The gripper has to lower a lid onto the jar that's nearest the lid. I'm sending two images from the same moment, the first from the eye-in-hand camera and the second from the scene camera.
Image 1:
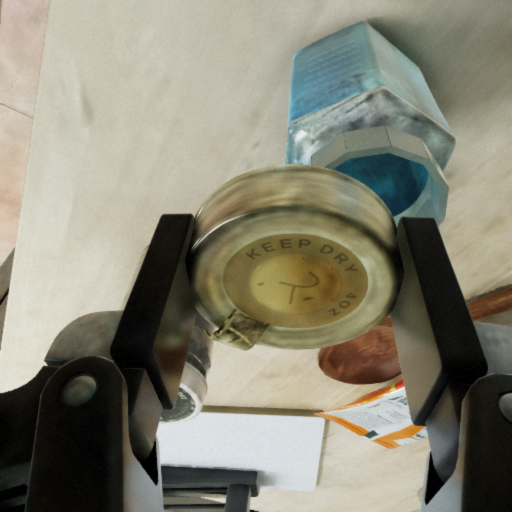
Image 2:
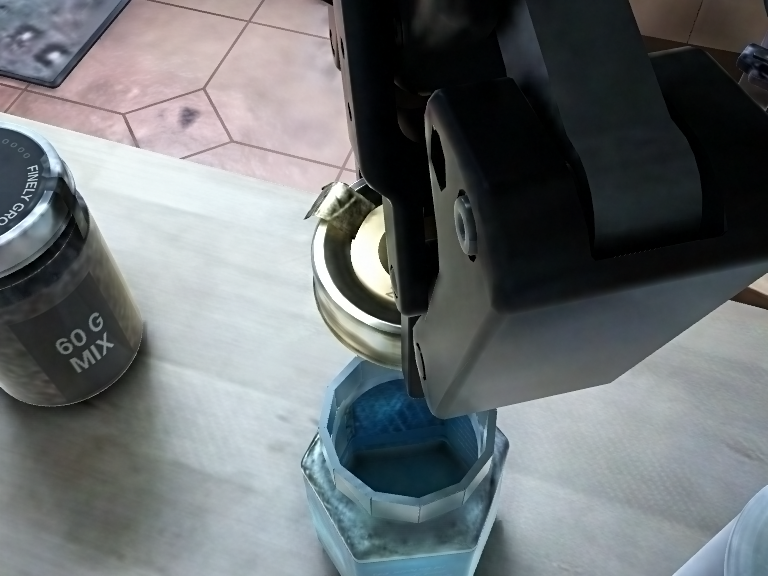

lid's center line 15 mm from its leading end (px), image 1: (291,299)
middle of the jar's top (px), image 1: (370,212)
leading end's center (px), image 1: (291,250)
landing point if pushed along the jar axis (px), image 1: (293,191)
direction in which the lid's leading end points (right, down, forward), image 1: [0.07, -0.70, 0.71]

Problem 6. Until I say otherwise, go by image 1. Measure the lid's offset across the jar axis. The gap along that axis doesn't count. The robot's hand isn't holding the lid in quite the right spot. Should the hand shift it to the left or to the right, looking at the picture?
It should shift it to the right.

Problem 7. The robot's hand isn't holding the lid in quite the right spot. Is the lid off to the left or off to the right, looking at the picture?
It's off to the left.
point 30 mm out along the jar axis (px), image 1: (386,290)

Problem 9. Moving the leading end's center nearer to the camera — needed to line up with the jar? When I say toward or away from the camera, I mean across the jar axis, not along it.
no

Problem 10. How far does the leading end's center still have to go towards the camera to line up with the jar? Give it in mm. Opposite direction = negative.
-10.5
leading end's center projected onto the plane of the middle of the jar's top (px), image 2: (416,334)

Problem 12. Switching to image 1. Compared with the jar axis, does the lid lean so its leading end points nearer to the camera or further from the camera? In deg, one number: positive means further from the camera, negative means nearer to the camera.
-1
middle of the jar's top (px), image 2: (408,418)
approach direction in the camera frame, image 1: [0.08, -0.69, 0.72]
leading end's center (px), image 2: (419,278)

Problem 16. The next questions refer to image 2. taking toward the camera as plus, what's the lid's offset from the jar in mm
-23.6 mm
